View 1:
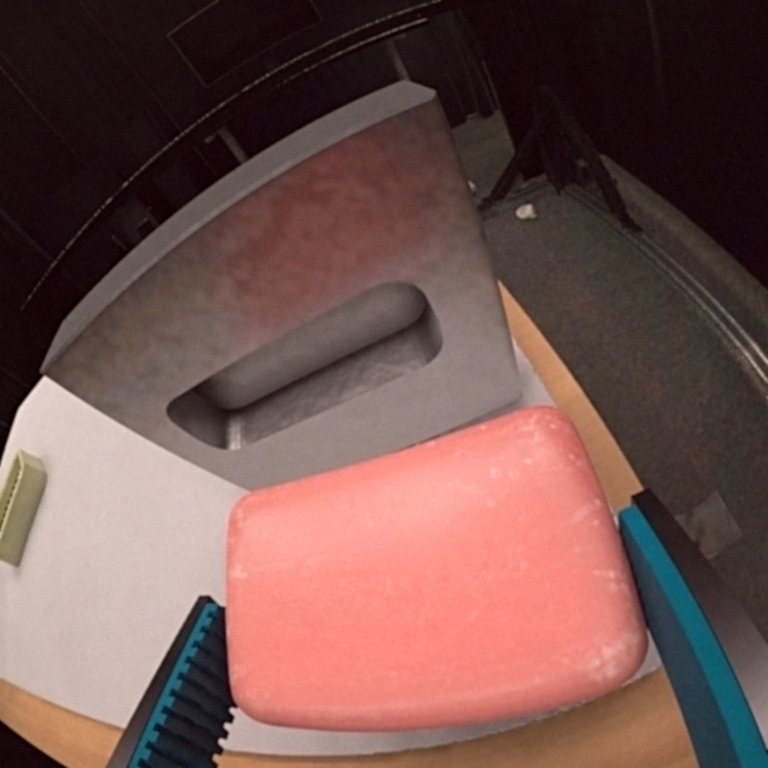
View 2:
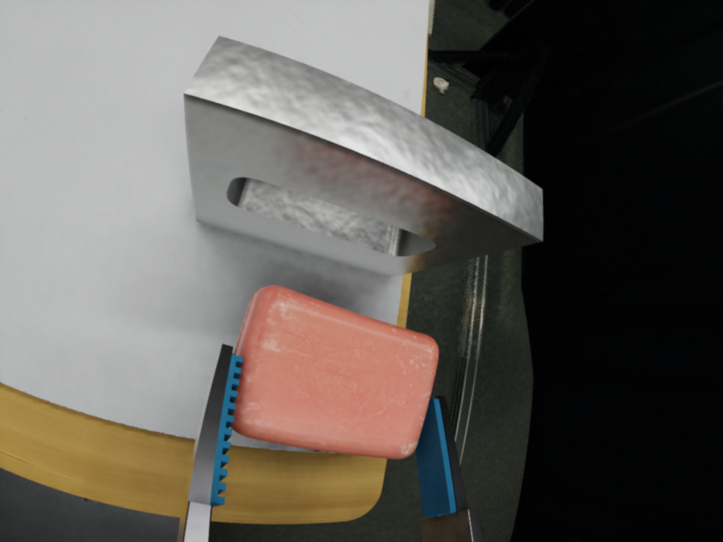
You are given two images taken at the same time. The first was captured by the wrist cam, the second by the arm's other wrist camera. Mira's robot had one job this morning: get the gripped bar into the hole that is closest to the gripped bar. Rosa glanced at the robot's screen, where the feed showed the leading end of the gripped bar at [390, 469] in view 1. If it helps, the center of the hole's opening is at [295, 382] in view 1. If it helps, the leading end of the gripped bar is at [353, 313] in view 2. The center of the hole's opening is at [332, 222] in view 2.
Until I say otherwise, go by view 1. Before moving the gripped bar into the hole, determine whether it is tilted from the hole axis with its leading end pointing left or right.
right
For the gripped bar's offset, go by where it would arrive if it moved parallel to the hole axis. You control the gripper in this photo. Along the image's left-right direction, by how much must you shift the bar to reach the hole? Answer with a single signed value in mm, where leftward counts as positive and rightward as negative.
+19.2 mm
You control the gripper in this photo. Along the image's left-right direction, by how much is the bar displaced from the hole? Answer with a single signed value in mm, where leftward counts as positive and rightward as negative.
-19.2 mm
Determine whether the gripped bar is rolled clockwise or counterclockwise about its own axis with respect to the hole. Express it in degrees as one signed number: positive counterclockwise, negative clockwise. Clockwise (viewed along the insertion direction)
-2
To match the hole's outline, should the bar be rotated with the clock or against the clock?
against
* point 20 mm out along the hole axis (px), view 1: [301, 446]
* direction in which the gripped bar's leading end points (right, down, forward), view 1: [-0.13, -0.77, 0.62]
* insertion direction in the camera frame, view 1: [-0.21, -0.76, 0.61]
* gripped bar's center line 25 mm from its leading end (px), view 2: [337, 374]
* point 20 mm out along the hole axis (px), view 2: [320, 273]
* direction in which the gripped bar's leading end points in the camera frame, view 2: [0.24, -0.93, 0.29]
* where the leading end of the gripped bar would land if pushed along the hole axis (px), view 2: [367, 240]
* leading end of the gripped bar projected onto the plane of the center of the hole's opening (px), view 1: [365, 367]
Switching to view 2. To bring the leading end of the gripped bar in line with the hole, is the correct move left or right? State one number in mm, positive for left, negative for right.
+14.9
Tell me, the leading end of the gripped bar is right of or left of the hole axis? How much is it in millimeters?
14.9 mm right
